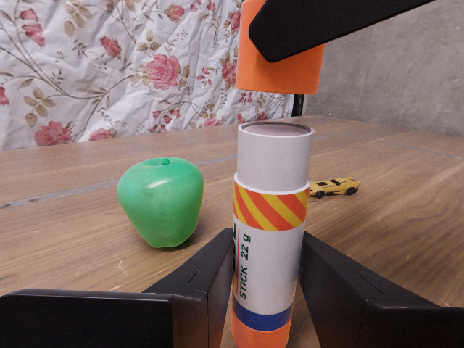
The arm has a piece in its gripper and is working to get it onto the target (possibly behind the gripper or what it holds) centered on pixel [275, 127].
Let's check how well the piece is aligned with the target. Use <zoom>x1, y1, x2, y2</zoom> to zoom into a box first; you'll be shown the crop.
<zoom>190, 20, 340, 170</zoom>
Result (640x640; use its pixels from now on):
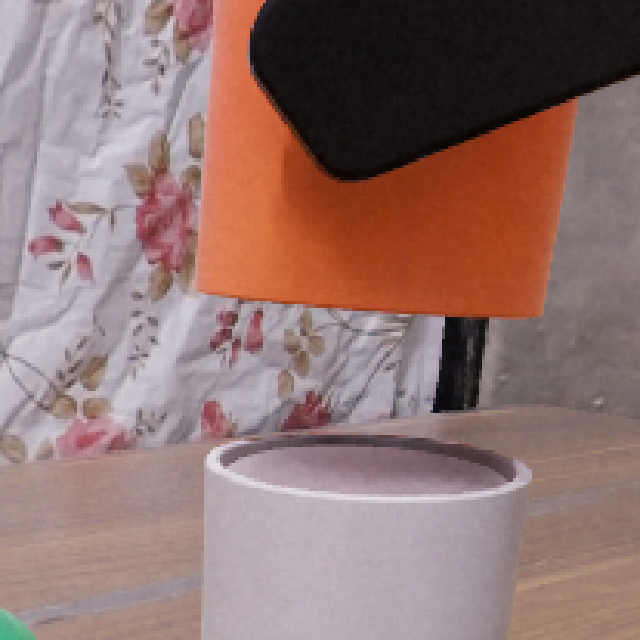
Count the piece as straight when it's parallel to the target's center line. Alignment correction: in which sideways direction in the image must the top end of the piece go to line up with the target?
Left
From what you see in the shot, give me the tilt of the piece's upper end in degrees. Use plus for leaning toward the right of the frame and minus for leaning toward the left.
3°
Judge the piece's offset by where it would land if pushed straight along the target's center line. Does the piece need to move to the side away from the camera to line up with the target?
No
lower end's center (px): (364, 302)
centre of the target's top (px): (365, 460)
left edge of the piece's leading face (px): (195, 290)
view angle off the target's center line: 79 degrees
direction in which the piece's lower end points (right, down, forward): [-0.06, 0.93, 0.36]
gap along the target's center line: 11 mm
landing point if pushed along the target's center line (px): (353, 441)
